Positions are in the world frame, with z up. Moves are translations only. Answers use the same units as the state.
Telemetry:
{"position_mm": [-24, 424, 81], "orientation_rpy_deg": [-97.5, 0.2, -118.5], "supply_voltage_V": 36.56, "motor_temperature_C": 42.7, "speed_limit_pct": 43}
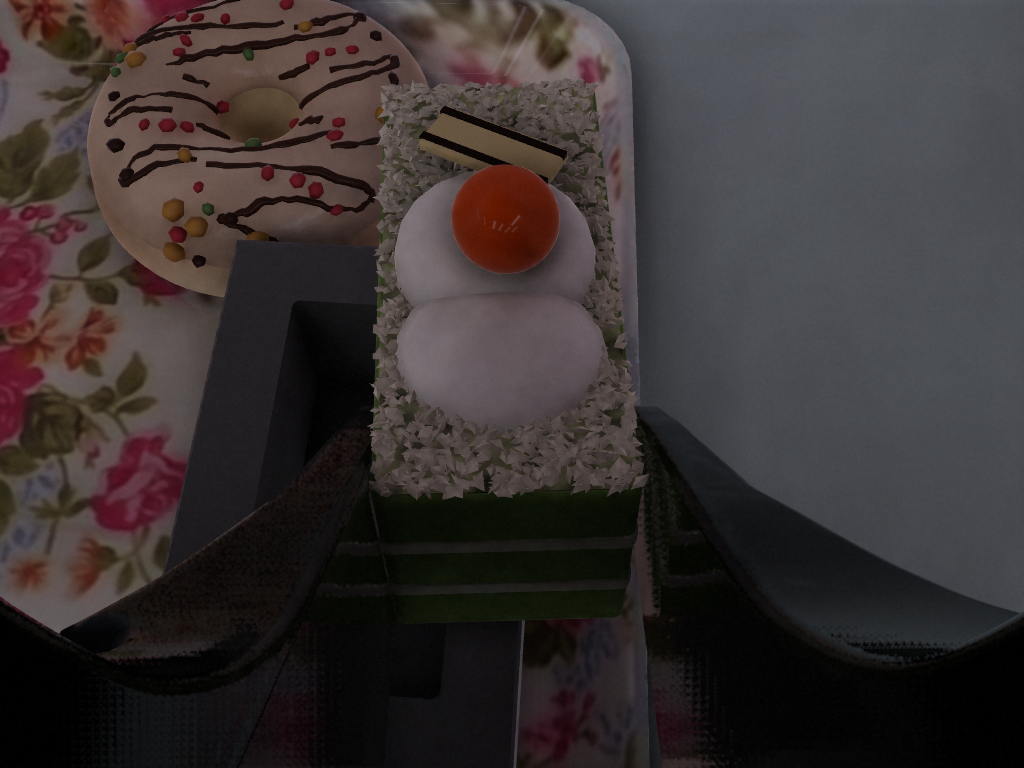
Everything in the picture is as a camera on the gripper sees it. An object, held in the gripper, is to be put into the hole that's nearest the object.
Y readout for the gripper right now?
424 mm

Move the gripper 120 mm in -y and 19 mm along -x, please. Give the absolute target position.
[-43, 304, 81]

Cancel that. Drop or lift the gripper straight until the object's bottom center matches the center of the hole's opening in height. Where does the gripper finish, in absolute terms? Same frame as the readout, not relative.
[-24, 424, 60]
